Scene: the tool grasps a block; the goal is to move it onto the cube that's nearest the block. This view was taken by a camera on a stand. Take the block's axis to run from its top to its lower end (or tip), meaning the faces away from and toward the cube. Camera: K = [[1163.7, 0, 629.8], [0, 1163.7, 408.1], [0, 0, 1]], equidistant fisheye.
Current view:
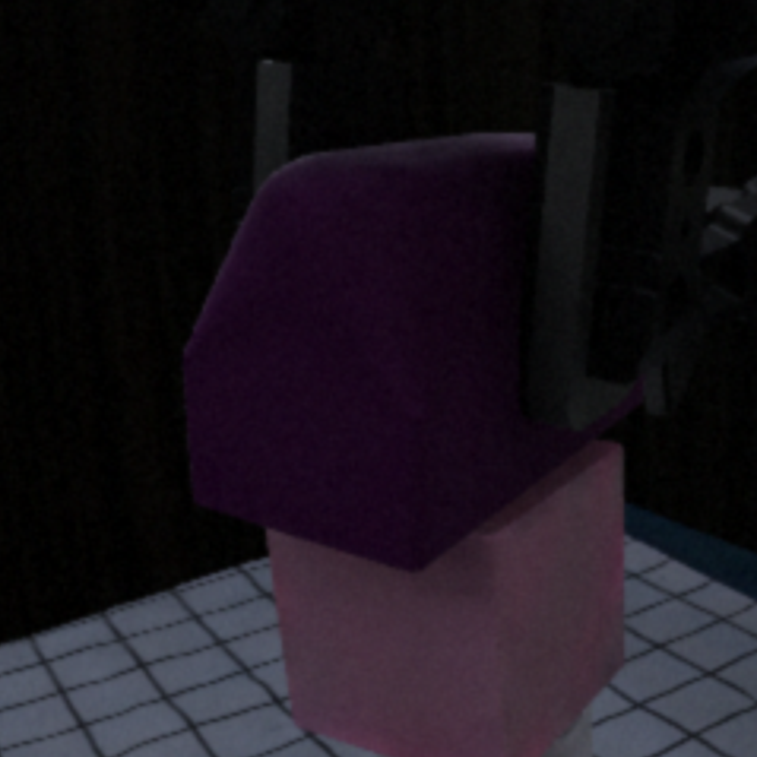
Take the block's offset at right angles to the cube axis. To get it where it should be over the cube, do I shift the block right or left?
right
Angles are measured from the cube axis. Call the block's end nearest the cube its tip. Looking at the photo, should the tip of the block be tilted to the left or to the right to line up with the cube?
To the right.
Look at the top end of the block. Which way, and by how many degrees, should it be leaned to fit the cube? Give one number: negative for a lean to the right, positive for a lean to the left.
+4.3°
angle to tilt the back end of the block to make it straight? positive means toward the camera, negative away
-3.8°
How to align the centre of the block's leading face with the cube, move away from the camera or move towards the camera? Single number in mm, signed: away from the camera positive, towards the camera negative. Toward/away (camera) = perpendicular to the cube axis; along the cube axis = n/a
-0.2
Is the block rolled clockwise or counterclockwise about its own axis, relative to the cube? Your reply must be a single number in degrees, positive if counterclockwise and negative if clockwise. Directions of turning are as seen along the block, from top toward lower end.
1.7
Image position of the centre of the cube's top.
(448, 462)
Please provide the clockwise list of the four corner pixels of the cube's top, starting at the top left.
(255, 487), (414, 408), (627, 439), (494, 536)
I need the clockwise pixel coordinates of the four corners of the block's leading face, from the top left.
(184, 502), (458, 360), (646, 401), (418, 579)
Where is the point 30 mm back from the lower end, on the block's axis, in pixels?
(452, 210)
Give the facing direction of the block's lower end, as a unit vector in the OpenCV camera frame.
[-0.09, 0.94, 0.34]
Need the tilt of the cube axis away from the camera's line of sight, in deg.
70.5°
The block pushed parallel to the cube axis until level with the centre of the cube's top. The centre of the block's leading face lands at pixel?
(442, 462)
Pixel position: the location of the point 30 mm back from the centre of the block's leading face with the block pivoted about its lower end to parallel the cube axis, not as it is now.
(433, 208)
